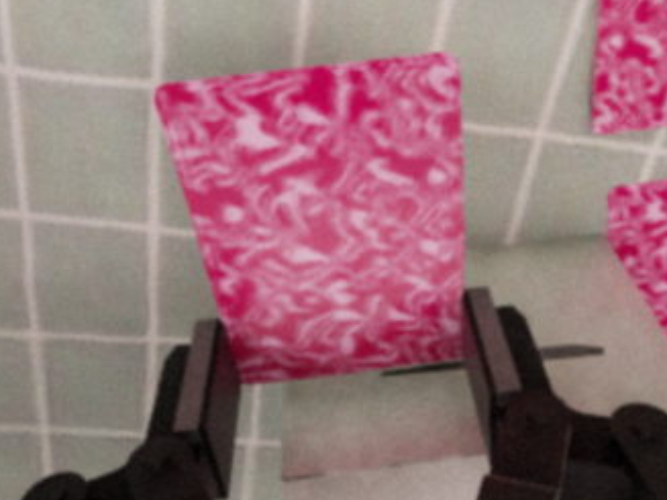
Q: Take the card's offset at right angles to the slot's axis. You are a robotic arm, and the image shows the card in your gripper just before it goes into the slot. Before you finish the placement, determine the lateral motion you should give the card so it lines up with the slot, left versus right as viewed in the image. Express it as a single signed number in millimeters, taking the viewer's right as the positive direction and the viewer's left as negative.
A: +36.7 mm
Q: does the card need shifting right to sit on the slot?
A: yes
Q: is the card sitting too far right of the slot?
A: no
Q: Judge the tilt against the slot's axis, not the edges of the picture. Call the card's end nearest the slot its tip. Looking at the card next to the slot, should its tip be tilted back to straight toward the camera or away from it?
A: Its tip should be tilted back toward the camera.
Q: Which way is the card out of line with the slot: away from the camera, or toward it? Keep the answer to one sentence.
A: It is out of line toward the camera.
